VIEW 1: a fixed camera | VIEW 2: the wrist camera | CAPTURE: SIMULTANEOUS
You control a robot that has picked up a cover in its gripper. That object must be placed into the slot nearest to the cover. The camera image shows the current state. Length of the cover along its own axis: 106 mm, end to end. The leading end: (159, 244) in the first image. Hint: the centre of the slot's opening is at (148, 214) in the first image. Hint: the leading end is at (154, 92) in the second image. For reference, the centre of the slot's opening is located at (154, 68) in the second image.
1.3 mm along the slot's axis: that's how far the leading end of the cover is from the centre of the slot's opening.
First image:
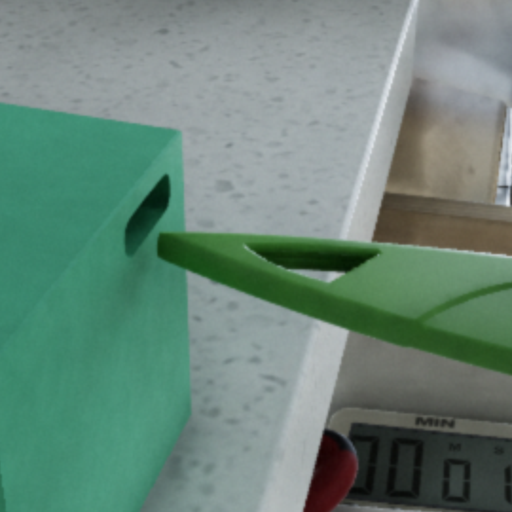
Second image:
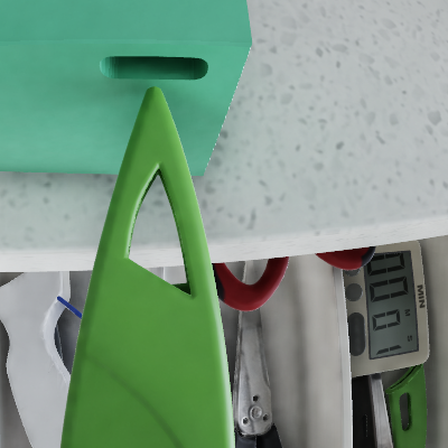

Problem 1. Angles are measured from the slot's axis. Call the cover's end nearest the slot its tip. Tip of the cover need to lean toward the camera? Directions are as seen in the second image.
No
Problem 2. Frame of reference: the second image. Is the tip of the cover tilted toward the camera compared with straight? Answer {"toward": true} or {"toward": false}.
{"toward": true}
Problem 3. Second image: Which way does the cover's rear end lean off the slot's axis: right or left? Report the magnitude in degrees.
0°
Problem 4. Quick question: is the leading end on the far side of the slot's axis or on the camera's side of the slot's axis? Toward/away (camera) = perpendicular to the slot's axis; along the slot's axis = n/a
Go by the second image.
far side
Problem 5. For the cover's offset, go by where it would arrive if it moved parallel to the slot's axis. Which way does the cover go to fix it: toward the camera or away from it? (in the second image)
Toward the camera, 5 mm.
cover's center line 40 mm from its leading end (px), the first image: (436, 300)
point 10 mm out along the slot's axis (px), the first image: (219, 225)
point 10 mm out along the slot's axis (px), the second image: (153, 131)
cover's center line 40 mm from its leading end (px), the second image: (145, 366)
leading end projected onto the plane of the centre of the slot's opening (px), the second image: (154, 85)
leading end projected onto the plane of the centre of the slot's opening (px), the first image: (150, 243)
